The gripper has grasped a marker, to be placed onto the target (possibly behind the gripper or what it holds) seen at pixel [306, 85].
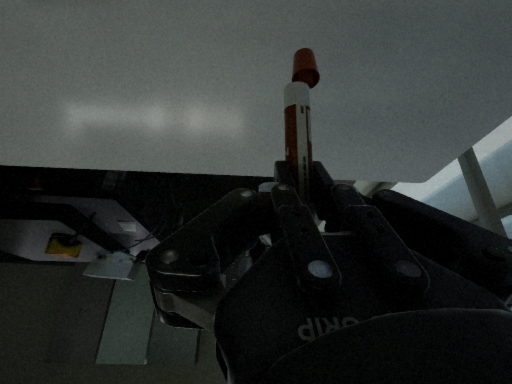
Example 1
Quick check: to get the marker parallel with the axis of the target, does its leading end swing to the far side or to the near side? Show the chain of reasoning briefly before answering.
Leading end at (296, 89)
50 mm back along its center line: (298, 158)
If it were straight, that would be at (299, 150)
The difference has a component of 8.6 px to the far side
At about 0.92 px/mm, that's 8.6 / 0.92 = 9.3 mm
Its back end leans asin(9.3 / 50) = 11° that way, so its leading end points to the near side
=> far side
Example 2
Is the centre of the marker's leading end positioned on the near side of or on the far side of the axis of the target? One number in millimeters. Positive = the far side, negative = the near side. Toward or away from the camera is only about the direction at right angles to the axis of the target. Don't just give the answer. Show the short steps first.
Leading end at (296, 89), target at (306, 85)
Gap along the axis ≈ 2.4 mm
Pushed straight on, it lands at (296, 86)
Its miss has a component of 0.1 px to the far side
Scale that way ≈ 1.16 px/mm
Offset = 0.1 / 1.16 = 0.1 mm
=> 0.1
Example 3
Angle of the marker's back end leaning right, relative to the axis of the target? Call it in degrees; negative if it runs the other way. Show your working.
Leading end at (296, 89)
50 mm back along its center line: (298, 158)
If it were straight, that would be at (299, 150)
The difference has a component of 2.1 px left
At about 1.66 px/mm, that's 2.1 / 1.66 = 1.3 mm
Its back end leans asin(1.3 / 50) = 1° that way, so its leading end points right
=> -1
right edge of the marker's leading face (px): (309, 87)
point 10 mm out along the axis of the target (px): (307, 96)
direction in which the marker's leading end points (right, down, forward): [0.01, -0.96, 0.26]
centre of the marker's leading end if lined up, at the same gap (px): (306, 87)
